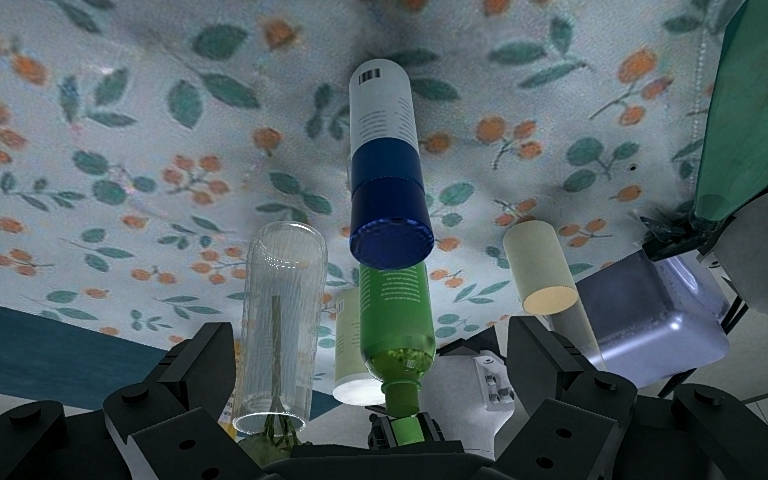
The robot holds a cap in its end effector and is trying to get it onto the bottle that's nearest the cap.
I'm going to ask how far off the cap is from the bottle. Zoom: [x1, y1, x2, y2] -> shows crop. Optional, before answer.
[350, 360, 450, 460]
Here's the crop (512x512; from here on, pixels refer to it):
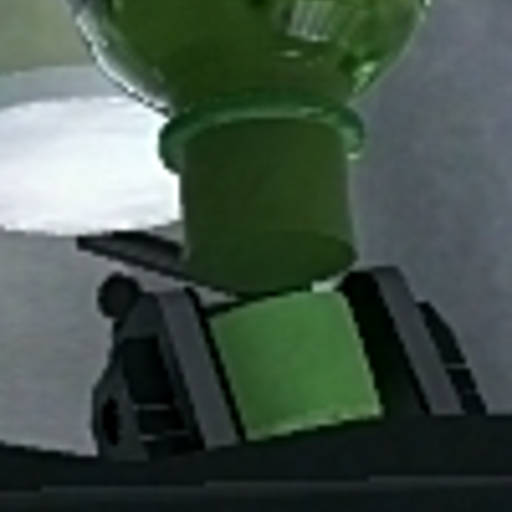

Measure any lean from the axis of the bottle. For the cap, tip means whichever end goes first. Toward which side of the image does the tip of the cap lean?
Left

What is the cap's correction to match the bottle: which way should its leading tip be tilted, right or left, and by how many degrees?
Right, 14 degrees

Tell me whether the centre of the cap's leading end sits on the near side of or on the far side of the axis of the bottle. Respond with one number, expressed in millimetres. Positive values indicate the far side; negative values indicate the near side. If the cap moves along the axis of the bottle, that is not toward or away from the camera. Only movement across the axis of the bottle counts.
5.4

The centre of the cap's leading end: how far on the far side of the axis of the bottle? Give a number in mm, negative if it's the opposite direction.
5.4

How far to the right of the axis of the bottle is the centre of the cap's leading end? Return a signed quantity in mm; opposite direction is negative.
-3.1

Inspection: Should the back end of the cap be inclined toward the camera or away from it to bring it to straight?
The back end should be inclined 3° toward the camera.

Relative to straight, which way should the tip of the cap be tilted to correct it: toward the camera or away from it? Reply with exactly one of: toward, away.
away

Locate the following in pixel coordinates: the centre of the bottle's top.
(270, 262)

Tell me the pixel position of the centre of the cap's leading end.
(254, 330)

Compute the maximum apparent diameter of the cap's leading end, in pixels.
196 px

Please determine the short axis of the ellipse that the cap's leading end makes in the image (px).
53 px

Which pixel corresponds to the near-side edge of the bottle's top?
(268, 230)

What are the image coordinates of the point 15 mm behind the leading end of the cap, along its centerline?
(285, 432)

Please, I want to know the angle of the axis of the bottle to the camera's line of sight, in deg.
71°

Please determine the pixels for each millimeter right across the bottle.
6.7

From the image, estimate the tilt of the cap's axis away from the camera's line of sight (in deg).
75°

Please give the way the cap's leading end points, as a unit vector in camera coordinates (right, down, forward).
[-0.28, -0.76, 0.58]

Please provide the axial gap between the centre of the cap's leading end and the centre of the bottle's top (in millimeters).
8.1 mm

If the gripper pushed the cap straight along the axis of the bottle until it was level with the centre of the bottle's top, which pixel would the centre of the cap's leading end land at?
(250, 275)
